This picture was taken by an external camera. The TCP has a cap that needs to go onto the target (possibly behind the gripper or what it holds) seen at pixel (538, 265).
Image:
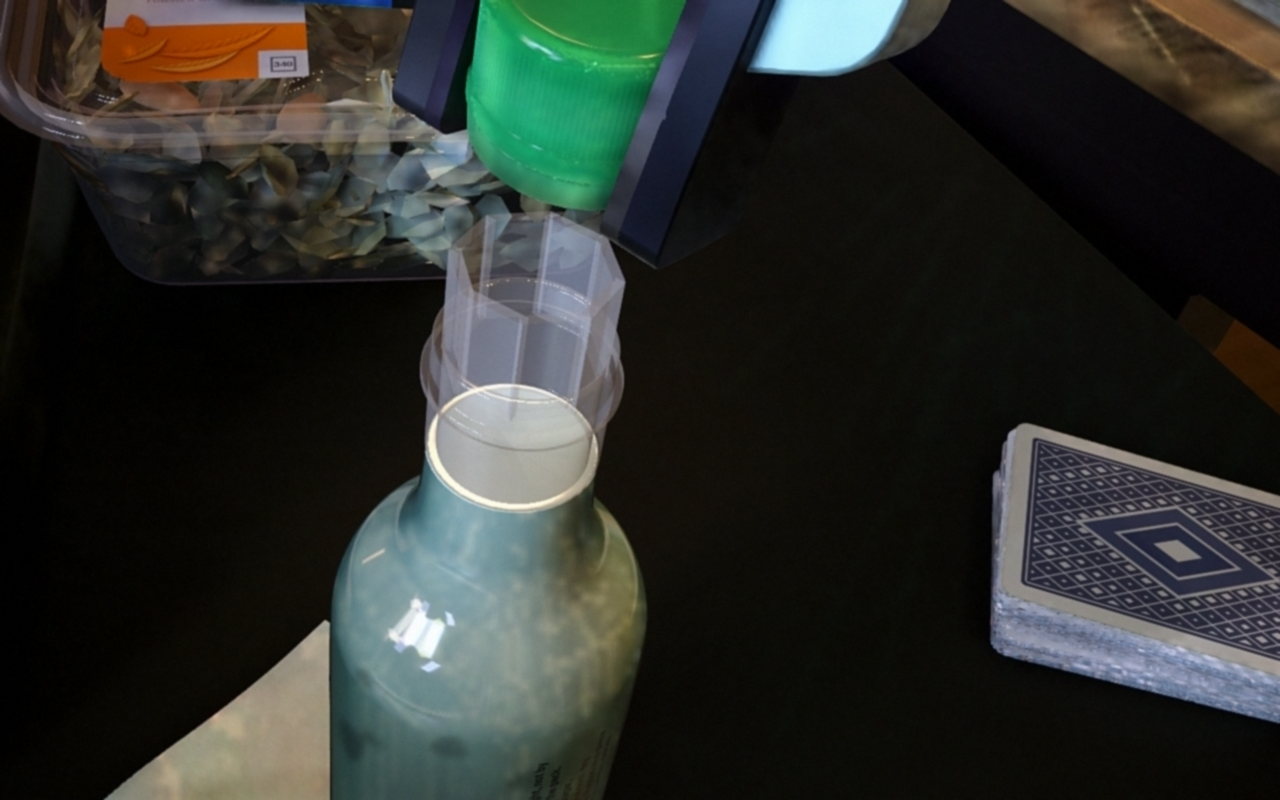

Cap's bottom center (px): [577, 135]
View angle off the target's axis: 49.6°
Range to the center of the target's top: 16.4 cm

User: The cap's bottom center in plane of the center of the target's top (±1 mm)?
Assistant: No
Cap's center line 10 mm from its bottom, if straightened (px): [587, 59]
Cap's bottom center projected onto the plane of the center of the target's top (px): [563, 229]

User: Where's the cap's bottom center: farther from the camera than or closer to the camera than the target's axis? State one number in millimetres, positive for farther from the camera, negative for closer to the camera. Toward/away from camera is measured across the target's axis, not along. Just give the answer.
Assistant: 7

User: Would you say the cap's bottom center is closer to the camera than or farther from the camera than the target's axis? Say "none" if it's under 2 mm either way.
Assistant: Farther

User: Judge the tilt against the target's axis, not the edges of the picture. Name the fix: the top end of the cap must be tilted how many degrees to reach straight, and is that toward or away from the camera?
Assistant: 4.6 degrees away from the camera

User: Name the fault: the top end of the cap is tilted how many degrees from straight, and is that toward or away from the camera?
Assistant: 4.6 degrees toward the camera

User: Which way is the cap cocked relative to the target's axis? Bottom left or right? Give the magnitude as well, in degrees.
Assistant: 1.9° left

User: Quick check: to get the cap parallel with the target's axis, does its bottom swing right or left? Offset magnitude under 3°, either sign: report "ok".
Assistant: ok
